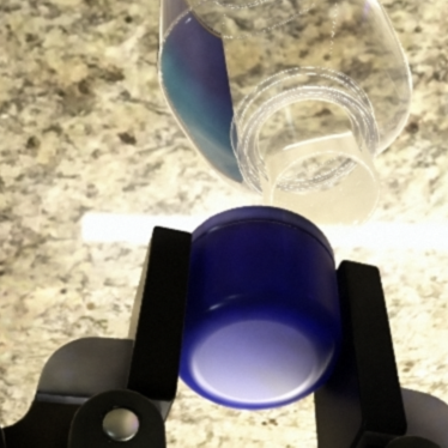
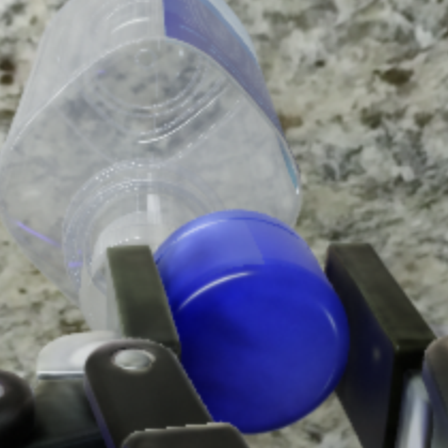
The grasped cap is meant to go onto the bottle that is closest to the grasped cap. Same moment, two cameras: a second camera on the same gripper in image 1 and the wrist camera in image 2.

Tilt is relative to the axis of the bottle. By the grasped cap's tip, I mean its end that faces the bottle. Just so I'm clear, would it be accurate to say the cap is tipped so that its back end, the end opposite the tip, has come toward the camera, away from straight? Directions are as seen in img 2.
Yes

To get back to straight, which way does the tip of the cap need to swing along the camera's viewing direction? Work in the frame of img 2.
Toward the camera

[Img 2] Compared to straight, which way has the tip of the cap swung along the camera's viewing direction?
Away from the camera

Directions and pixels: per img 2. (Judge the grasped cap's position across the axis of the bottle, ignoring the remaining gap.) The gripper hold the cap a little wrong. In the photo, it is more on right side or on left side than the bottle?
Right side

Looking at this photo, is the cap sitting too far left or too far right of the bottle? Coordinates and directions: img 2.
It's sitting too far right.

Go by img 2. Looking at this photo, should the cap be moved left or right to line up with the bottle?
It should be moved left.

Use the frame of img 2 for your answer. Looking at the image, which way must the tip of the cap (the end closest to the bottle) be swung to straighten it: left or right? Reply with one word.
right

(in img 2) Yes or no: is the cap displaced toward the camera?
Yes
